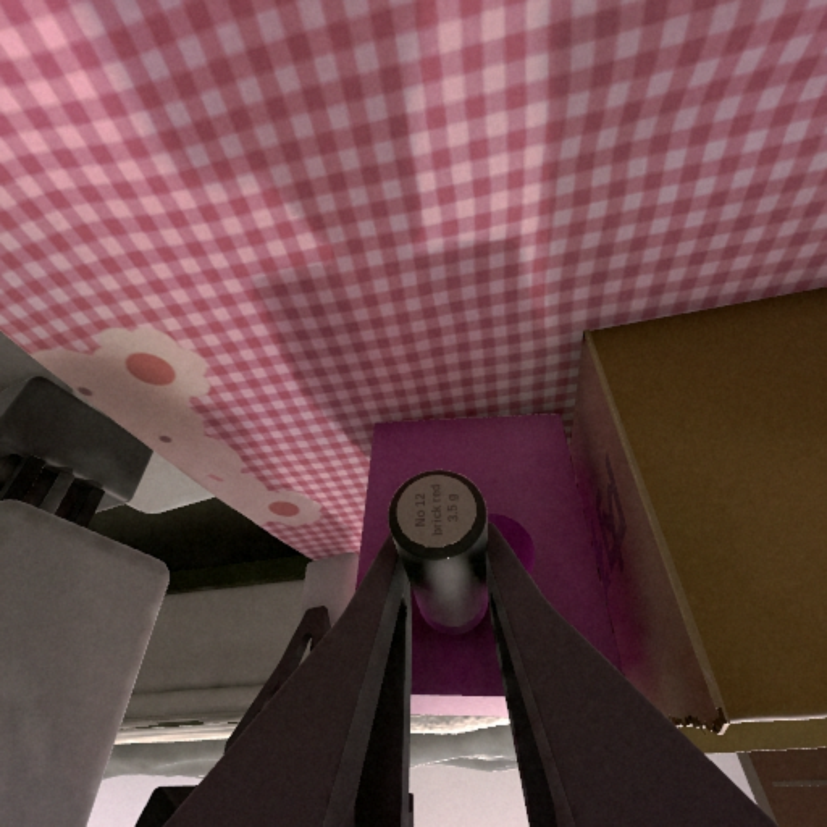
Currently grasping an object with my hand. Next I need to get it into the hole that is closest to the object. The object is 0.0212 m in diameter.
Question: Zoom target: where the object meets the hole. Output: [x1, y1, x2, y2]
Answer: [360, 500, 650, 790]
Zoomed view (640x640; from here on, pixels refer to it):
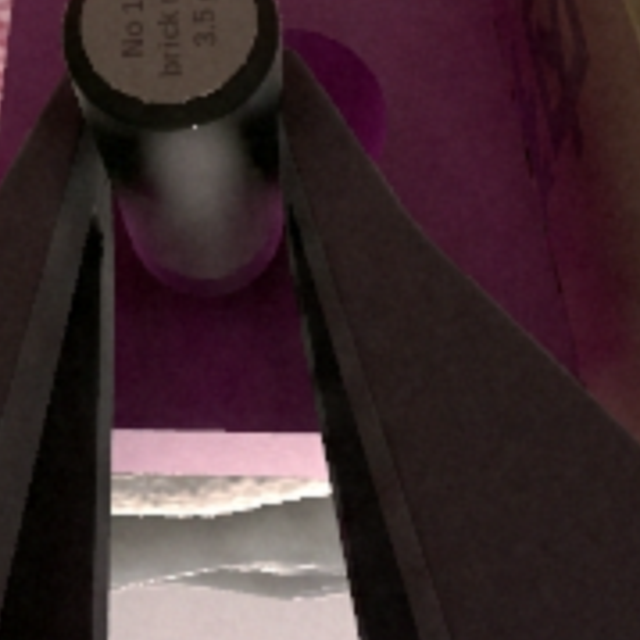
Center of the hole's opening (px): (295, 110)
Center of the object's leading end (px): (204, 212)
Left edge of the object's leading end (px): (127, 210)
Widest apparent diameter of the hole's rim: 184 px
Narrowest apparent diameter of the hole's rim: 168 px
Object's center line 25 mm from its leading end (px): (190, 138)
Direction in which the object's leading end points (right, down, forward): [0.13, 0.66, 0.74]
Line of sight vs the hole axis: 23°
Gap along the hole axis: 0.19 cm
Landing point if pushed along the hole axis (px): (205, 216)
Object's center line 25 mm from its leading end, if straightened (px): (194, 143)
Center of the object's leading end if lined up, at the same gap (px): (296, 104)

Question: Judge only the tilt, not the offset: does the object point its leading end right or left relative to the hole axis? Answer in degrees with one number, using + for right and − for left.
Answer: +1

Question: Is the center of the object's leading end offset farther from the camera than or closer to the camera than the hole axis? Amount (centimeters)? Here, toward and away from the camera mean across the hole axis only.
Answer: 1.54 cm closer

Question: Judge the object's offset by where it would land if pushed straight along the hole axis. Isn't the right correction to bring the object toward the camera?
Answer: No
